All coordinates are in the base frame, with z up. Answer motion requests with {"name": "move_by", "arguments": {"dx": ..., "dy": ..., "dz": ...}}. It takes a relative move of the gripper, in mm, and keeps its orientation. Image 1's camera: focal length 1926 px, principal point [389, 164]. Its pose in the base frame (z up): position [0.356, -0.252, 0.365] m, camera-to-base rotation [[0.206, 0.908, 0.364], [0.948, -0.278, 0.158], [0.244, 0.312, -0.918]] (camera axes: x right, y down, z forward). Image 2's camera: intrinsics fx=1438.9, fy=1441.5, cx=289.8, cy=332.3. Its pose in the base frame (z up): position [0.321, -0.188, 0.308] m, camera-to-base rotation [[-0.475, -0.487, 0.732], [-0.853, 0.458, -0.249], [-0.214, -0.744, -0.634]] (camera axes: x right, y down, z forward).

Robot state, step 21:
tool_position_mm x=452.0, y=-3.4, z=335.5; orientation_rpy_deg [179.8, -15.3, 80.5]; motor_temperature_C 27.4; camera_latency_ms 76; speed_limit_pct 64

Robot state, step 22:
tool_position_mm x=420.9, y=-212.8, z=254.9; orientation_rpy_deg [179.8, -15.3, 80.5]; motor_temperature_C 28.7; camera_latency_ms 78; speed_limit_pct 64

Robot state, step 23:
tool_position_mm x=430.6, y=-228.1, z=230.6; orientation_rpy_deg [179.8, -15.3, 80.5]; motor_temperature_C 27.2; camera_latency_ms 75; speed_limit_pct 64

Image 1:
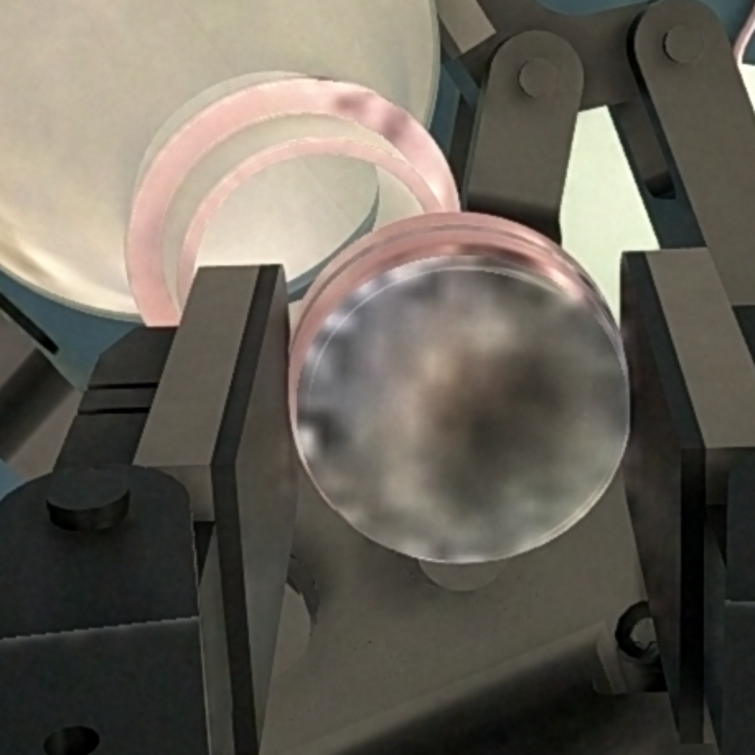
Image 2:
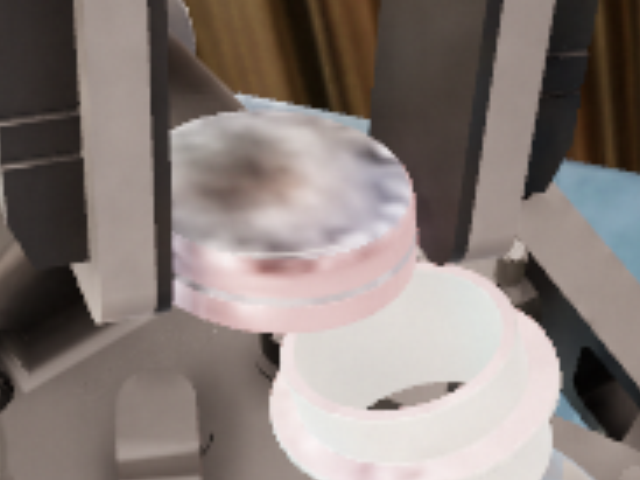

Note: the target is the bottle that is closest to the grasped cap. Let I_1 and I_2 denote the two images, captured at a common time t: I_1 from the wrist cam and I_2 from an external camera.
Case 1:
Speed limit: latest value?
64%
